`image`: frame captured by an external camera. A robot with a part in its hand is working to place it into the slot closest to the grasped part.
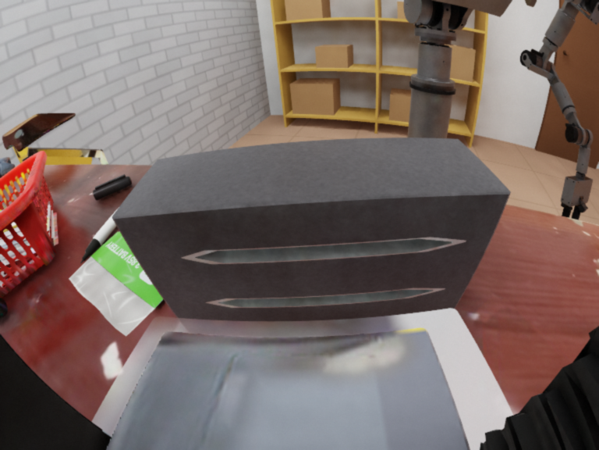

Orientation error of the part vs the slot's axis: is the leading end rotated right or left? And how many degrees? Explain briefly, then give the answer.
Leading end at (297, 319)
20 mm back along its center line: (294, 387)
If it were straight, that would be at (296, 397)
The difference has a component of 0.6 px left
At about 4.89 px/mm, that's 0.6 / 4.89 = 0.1 mm
Its tail end leans asin(0.1 / 20) = 0° that way
Answer: 0°
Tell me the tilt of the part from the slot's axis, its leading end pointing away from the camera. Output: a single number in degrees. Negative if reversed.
15
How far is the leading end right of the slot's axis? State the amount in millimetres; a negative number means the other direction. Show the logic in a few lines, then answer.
Leading end at (297, 319), slot at (325, 252)
Gap along the axis ≈ 23.0 mm
Pushed straight in, it lands at (298, 253)
Its miss has a component of 27.5 px left
Scale that way ≈ 3.3 px/mm
Offset = 27.5 / 3.3 = 8.3 mm
Answer: -8.3
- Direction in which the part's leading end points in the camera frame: [0.03, -0.43, 0.90]
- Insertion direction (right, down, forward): [0.01, -0.65, 0.76]
